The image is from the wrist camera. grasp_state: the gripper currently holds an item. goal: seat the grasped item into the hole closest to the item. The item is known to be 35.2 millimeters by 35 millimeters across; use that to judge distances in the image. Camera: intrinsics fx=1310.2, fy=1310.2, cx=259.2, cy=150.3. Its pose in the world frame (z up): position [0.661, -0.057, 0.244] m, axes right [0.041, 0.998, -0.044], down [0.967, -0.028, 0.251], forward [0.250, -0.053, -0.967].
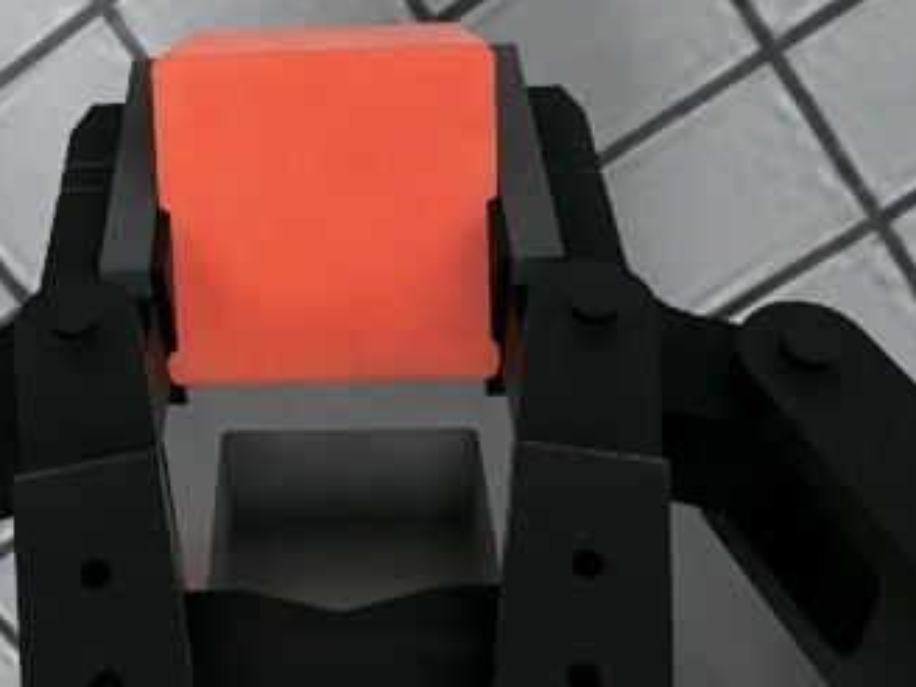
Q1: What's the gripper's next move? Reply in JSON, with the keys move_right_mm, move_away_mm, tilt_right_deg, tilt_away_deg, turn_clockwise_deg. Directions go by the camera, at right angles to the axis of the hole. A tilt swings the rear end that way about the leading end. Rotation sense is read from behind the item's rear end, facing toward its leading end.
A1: {"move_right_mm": 1.7, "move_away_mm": 0.0, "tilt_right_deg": 1, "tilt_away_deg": -20, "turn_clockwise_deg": 0}
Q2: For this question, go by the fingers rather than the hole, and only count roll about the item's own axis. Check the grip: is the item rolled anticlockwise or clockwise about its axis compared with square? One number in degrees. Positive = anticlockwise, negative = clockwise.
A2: 0
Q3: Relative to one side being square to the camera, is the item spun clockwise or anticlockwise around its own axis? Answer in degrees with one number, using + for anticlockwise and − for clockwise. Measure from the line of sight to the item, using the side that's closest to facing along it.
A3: -1
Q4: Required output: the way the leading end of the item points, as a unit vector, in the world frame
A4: [1.00, 0.01, 0.09]
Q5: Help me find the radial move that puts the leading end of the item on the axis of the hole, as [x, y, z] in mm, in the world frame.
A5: [0.0, 1.7, 0.0]
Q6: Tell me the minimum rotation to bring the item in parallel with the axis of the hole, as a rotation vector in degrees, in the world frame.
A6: [0, 20, 0]
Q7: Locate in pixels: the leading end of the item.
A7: [333, 335]
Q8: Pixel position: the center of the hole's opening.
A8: [351, 522]
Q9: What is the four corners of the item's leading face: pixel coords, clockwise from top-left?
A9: [200, 299], [467, 292], [501, 381], [167, 389]
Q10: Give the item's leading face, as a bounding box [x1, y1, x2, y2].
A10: [167, 292, 501, 389]
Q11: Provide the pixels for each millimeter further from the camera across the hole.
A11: 5.6
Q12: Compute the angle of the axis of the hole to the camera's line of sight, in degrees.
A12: 45 degrees
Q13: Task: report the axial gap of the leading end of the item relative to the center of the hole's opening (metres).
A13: 0.0301 m
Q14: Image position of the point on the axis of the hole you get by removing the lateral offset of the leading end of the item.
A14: [347, 335]
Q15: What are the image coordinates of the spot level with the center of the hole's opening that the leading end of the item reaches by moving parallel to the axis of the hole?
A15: [338, 522]
